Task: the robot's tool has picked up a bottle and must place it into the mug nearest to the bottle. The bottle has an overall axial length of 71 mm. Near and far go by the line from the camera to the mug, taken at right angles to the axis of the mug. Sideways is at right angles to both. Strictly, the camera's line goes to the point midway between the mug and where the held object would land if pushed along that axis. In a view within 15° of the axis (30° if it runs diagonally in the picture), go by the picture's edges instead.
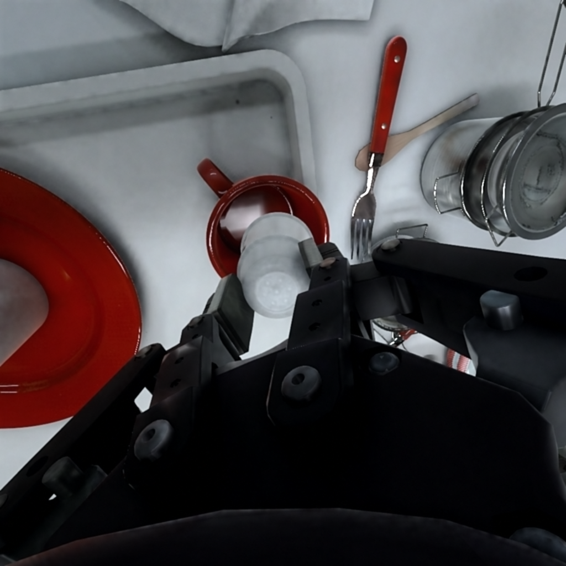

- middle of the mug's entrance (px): (270, 241)
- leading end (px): (277, 249)
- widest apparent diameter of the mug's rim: 112 px
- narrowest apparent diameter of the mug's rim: 106 px
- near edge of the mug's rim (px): (243, 190)
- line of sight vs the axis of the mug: 17.8°
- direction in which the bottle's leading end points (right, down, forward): [-0.01, -0.35, 0.94]
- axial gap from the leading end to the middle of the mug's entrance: 37 mm
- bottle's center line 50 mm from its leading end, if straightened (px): (295, 279)
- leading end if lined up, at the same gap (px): (279, 257)
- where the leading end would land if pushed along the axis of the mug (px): (269, 234)
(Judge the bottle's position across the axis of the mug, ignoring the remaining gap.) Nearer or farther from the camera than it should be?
nearer
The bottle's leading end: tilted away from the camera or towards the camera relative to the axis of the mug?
away
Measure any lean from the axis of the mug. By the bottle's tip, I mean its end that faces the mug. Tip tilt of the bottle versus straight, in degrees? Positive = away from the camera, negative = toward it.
+7.0°
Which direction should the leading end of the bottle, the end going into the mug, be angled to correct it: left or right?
left
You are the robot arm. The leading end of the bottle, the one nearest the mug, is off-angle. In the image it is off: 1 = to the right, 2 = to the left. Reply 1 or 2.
1
